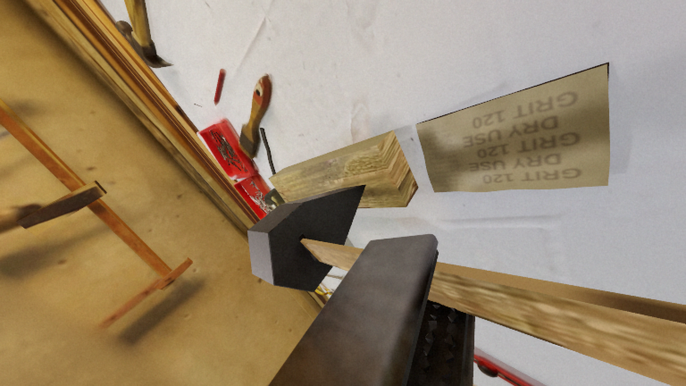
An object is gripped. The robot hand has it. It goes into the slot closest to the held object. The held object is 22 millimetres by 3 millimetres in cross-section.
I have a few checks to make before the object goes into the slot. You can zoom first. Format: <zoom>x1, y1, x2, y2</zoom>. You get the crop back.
<zoom>260, 170, 390, 300</zoom>
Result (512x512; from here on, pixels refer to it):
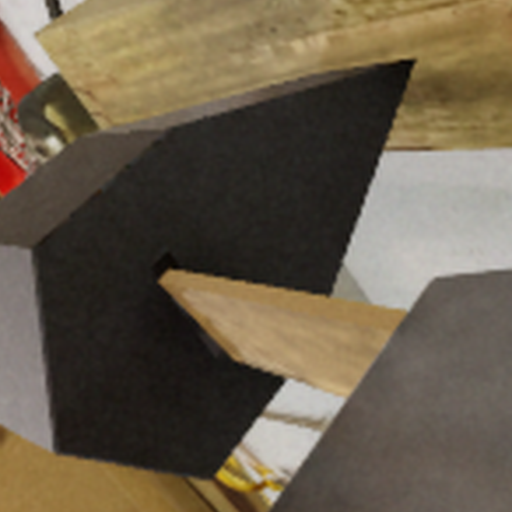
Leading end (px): (202, 315)
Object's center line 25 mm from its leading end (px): (268, 333)
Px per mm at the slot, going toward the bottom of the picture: 5.4
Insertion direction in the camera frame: [-0.69, 0.09, 0.72]
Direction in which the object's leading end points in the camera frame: [-0.55, 0.12, 0.83]
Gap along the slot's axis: 6.4 mm
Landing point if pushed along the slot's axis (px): (183, 311)
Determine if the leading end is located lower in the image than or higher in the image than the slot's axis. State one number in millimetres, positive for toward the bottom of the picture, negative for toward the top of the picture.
1.6
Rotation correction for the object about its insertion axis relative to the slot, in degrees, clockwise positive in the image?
+6
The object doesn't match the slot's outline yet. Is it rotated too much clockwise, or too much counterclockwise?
It's rotated too much counterclockwise.
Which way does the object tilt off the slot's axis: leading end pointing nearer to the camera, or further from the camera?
Further
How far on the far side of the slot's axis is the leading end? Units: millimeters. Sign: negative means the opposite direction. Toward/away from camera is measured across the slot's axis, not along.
-1.7
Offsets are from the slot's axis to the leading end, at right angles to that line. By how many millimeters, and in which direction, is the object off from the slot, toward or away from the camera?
1.7 mm toward the camera
